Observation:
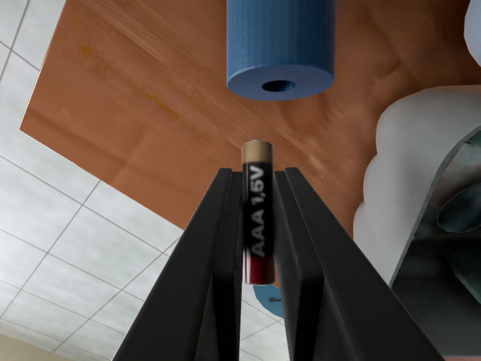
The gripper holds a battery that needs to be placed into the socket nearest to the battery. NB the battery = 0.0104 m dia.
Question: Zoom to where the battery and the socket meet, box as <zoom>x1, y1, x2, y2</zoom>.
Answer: <zoom>90, 0, 360, 270</zoom>
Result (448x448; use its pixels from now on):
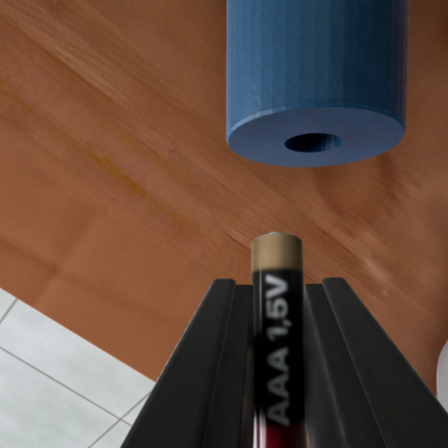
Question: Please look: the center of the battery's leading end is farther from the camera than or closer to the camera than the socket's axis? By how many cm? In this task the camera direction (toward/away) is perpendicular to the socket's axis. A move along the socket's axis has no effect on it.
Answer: 0.1 cm closer
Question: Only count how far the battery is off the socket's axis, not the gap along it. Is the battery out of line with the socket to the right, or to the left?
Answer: left
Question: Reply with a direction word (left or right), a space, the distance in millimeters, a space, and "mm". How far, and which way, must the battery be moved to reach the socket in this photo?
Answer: right 7 mm
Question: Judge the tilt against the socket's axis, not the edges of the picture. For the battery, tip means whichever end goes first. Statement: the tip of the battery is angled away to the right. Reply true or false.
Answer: false
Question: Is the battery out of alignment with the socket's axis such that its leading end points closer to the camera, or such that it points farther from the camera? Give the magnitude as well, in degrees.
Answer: 13° farther
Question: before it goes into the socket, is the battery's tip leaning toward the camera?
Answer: no
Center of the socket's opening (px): (312, 143)
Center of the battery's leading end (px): (276, 234)
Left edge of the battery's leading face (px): (252, 235)
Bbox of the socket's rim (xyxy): [284, 133, 342, 152]
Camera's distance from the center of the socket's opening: 8.5 cm
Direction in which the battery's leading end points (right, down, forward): [0.00, -0.99, 0.17]
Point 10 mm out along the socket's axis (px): (312, 194)
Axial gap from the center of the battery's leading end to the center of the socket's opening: 1.8 cm
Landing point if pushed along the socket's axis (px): (277, 143)
